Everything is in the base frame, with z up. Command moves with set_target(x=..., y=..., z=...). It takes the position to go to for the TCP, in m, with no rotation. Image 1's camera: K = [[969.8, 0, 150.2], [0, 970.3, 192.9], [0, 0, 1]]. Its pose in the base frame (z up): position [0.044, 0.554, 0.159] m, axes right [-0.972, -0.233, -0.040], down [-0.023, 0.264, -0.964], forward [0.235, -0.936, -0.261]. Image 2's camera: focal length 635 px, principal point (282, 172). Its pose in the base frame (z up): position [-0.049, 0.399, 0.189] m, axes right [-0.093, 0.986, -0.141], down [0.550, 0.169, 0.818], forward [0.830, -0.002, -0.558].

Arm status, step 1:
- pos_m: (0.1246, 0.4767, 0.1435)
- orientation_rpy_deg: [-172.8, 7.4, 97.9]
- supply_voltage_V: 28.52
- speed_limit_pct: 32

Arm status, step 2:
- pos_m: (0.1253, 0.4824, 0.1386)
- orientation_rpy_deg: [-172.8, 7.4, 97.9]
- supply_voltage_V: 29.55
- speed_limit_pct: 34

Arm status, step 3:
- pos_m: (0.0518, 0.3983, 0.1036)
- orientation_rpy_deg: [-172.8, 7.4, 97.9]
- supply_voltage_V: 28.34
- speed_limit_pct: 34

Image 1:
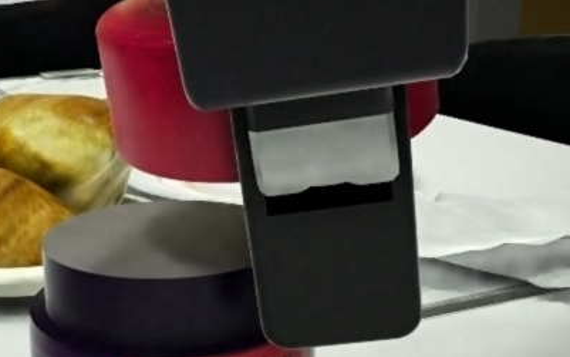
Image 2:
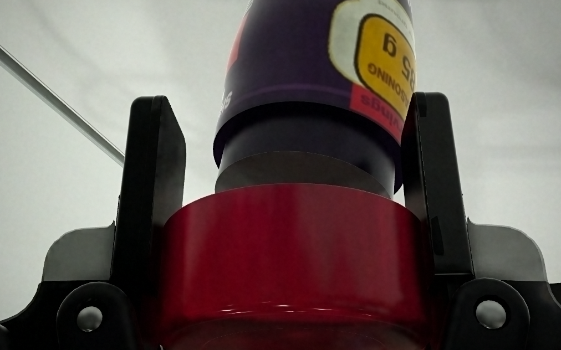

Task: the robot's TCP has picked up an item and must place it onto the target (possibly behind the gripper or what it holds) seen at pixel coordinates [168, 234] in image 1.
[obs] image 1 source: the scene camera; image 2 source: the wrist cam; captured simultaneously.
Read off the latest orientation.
[-172.8, 7.4, 97.9]
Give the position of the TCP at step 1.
(0.1246, 0.4767, 0.1435)
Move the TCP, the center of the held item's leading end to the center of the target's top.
set_target(x=0.0692, y=0.3999, z=0.0846)
